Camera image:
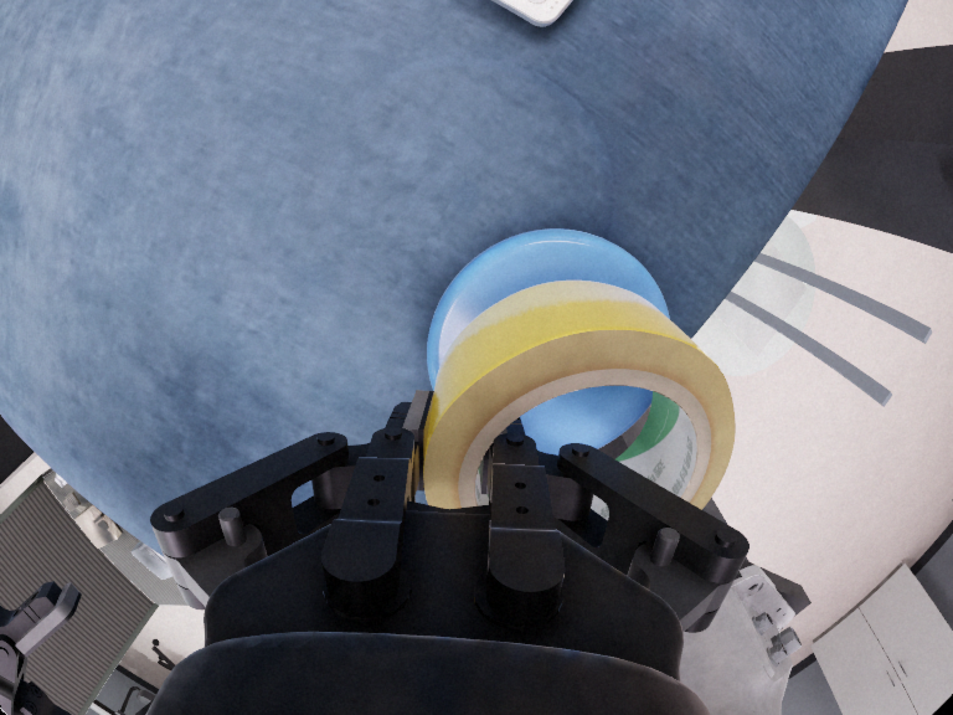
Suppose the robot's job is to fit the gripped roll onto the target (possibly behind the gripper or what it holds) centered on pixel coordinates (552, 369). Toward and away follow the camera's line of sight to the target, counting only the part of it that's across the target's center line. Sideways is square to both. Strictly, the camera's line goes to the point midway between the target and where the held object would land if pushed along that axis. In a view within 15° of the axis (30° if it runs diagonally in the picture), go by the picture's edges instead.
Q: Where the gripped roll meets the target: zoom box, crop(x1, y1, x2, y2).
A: crop(340, 180, 700, 540)
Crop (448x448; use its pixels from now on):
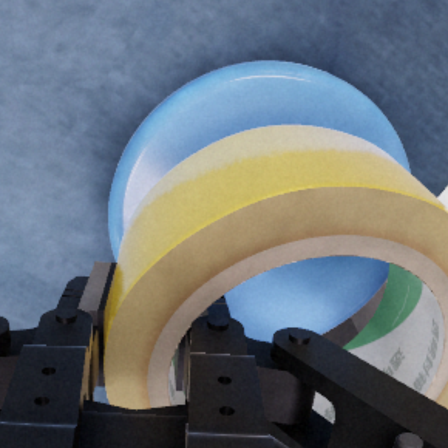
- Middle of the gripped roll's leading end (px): (280, 280)
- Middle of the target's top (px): (263, 236)
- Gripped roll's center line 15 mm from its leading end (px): (289, 306)
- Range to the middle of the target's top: 17.5 cm
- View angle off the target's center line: 27°
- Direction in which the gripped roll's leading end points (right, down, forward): [-0.01, -0.45, 0.89]
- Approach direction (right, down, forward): [0.01, -0.40, 0.91]
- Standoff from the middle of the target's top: 6 mm
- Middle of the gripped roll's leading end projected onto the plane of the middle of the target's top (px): (277, 271)

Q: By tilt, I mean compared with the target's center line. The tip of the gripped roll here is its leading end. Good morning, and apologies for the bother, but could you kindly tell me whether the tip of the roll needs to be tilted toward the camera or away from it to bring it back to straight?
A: Away

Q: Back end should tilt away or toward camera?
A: toward

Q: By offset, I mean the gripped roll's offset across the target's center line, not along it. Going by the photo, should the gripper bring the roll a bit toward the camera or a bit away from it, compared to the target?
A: A bit toward the camera, 15 mm.
